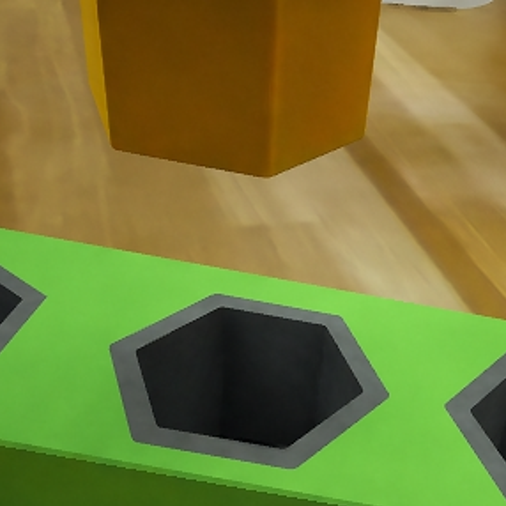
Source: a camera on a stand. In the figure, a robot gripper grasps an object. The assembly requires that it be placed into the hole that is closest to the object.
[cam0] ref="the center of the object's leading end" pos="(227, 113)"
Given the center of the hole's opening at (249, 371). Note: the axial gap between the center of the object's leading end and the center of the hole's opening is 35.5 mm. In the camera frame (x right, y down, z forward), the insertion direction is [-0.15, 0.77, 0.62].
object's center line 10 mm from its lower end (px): (228, 13)
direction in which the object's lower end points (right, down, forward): [-0.15, 0.74, 0.65]
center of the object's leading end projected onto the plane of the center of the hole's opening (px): (224, 377)
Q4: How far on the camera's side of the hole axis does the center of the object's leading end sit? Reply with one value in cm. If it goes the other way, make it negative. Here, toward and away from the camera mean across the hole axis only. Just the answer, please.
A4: 0.16
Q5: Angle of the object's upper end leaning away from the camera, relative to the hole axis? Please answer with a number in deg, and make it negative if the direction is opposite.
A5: -2.5
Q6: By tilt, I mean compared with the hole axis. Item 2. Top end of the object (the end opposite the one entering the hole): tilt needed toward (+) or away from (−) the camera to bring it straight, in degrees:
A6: -2.5°
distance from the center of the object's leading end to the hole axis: 0.36 cm
